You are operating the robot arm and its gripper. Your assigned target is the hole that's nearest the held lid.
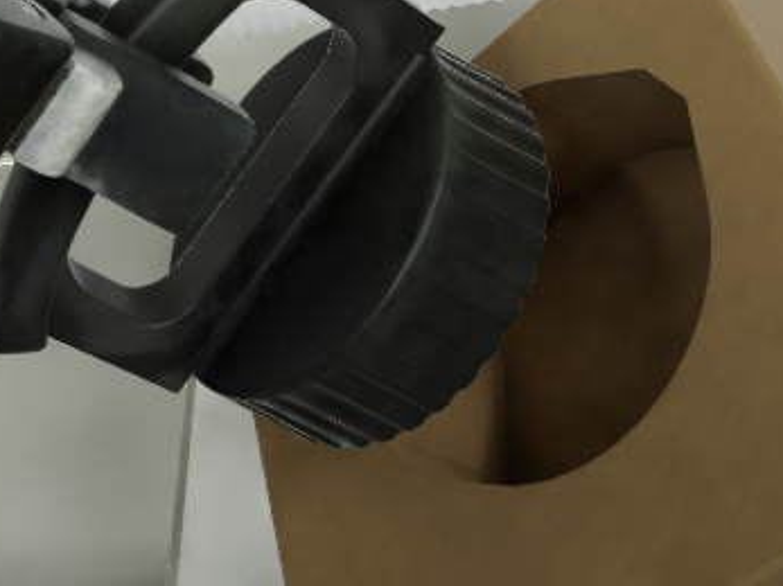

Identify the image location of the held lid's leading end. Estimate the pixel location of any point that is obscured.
(391, 250)

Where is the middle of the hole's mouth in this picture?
(526, 273)

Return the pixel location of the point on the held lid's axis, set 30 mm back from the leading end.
(254, 176)

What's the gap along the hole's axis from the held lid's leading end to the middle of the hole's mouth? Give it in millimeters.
22 mm

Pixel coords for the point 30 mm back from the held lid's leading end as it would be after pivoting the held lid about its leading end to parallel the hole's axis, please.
(253, 187)

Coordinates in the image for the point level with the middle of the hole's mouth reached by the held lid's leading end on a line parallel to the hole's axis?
(484, 294)

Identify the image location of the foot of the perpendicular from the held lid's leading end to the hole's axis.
(431, 228)

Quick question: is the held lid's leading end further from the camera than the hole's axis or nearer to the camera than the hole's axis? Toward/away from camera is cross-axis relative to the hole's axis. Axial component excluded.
further

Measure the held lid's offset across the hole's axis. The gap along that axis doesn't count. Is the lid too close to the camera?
No.

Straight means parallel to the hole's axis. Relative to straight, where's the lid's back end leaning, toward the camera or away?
It's leaning away from the camera.

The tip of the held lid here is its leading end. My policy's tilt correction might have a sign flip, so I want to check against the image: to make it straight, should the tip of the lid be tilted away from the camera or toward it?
The tip should be tilted away from the camera.

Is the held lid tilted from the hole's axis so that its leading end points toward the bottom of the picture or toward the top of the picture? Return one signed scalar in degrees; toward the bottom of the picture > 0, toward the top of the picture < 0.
3
